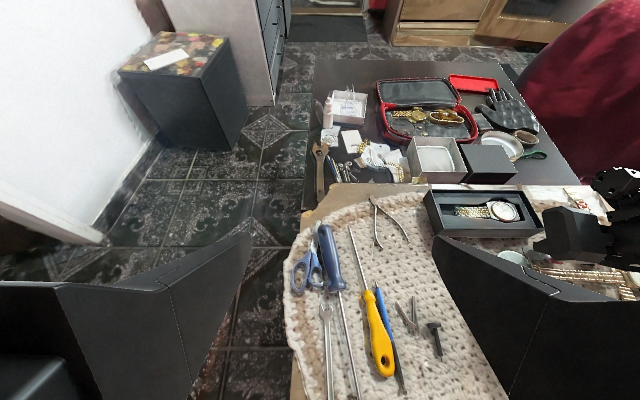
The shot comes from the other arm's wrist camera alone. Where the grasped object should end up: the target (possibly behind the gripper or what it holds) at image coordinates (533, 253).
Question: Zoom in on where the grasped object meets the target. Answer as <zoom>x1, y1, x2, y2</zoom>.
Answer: <zoom>480, 200, 580, 300</zoom>
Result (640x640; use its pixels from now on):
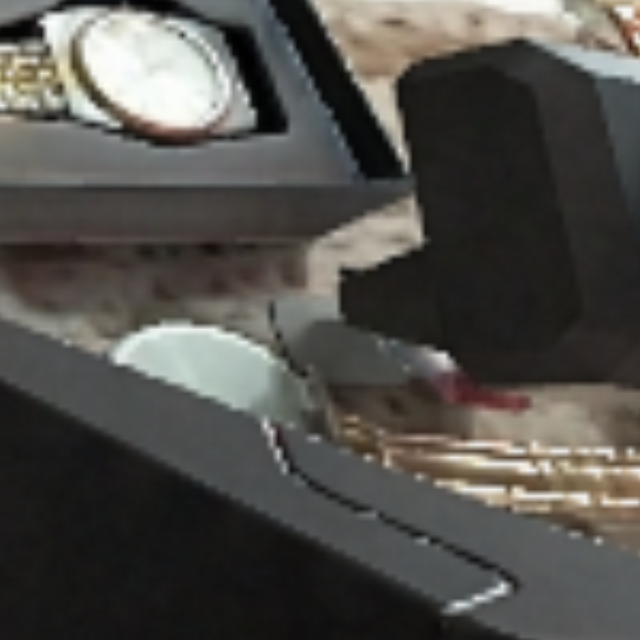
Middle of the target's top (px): (341,339)
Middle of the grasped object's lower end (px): (424,340)
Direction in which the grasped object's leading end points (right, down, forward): [-0.22, 0.73, 0.65]
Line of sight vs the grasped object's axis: 65°
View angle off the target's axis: 44°
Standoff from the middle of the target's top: 15 mm
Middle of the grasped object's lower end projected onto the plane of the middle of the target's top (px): (374,358)
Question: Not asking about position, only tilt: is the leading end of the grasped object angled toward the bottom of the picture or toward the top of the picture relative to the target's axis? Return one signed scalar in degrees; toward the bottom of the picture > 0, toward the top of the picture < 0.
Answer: 12
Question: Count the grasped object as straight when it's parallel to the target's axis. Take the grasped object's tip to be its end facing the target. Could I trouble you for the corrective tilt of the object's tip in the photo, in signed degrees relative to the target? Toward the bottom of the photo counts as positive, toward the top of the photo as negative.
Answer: -12°
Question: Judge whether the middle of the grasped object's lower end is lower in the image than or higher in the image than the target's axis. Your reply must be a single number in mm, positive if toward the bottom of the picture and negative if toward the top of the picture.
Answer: 6
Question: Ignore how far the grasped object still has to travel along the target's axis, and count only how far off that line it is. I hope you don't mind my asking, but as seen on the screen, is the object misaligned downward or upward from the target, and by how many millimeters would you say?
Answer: Downward, 6 mm
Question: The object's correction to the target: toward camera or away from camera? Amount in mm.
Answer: Toward camera, 4 mm.
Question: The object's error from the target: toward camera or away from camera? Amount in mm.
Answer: Away from camera, 4 mm.
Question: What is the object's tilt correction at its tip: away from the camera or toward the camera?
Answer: The tip needs 19° away from the camera.
